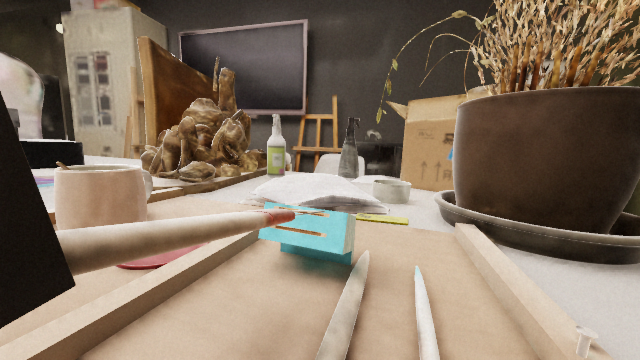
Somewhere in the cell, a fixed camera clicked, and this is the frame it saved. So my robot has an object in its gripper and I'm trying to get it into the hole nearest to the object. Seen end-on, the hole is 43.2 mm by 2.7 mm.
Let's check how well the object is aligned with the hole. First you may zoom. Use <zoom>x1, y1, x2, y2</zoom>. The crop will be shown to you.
<zoom>180, 70, 400, 290</zoom>
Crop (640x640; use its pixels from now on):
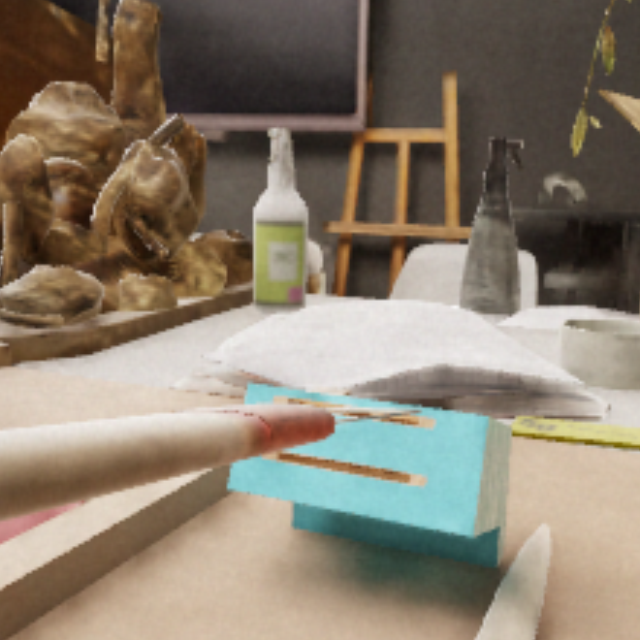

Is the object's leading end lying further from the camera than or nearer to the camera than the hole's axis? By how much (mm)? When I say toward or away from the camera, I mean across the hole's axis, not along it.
Nearer, 2.1 mm

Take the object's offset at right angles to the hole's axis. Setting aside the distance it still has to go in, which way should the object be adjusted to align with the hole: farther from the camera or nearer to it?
Farther

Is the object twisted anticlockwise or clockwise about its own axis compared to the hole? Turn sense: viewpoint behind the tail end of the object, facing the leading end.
Anticlockwise

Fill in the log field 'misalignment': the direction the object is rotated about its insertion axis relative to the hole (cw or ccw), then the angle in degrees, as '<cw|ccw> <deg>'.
ccw 7
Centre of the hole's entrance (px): (350, 411)
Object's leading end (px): (357, 410)
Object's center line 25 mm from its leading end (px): (323, 416)
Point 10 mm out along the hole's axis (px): (338, 408)
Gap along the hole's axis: 0.2 mm
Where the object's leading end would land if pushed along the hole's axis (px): (358, 410)
